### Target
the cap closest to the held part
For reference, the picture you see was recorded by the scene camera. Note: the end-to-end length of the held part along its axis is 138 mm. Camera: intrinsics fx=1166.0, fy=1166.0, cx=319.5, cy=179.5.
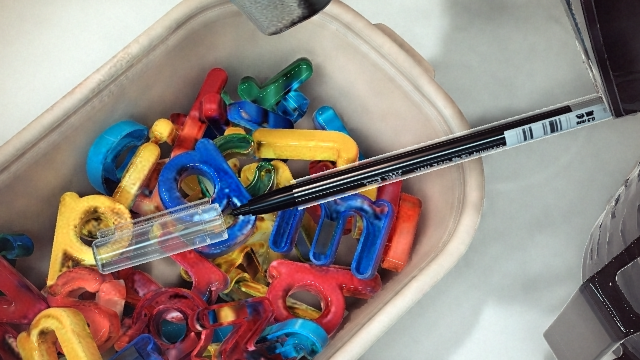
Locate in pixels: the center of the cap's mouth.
(222, 220)
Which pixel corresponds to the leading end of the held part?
(225, 215)
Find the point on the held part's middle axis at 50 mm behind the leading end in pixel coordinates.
(399, 165)
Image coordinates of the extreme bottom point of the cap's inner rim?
(226, 234)
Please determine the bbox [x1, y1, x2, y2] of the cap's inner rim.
[218, 206, 226, 234]
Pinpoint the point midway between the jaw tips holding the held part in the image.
(626, 101)
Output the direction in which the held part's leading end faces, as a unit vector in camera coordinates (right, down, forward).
[-0.96, 0.28, -0.03]
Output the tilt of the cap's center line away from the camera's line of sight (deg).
86°
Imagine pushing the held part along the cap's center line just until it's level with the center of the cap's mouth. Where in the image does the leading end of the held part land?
(220, 216)
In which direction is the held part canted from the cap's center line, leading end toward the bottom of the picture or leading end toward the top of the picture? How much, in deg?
0°
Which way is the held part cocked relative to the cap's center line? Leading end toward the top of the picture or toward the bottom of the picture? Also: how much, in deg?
0°
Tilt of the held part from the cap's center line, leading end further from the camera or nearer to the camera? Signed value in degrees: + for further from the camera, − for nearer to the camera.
0
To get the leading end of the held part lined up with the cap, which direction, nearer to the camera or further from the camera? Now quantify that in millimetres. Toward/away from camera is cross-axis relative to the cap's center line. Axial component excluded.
Hard to tell from this view: somewhere between 9.0 mm nearer and 8.0 mm further. A closer look or another angle would help.
